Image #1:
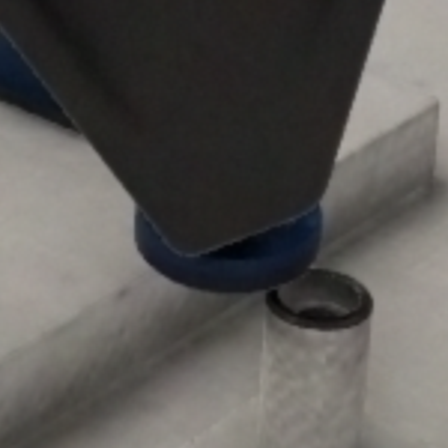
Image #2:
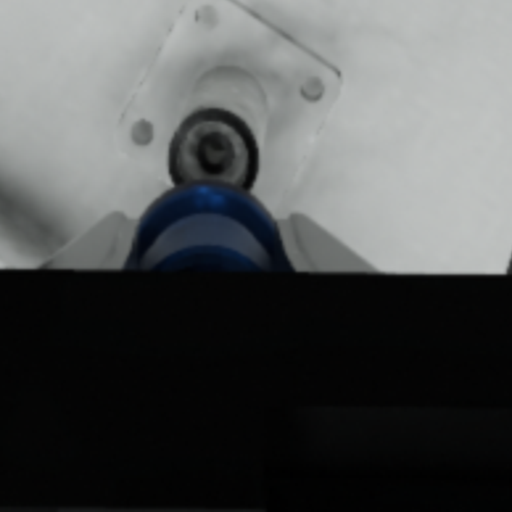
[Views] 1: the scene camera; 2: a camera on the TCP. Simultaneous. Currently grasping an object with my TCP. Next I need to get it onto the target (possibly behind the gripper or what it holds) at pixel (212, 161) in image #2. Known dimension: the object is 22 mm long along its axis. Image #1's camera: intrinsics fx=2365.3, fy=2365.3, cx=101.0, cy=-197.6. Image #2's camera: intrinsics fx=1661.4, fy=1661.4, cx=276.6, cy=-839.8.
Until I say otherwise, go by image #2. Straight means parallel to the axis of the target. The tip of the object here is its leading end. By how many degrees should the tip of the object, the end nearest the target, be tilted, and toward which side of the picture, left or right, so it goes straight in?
5° to the right
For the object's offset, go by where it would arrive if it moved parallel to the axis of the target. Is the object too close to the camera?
No.
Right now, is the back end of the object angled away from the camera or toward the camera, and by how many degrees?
Toward the camera, 2 degrees
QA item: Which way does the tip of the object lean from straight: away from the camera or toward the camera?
The tip leans 2° away from the camera.
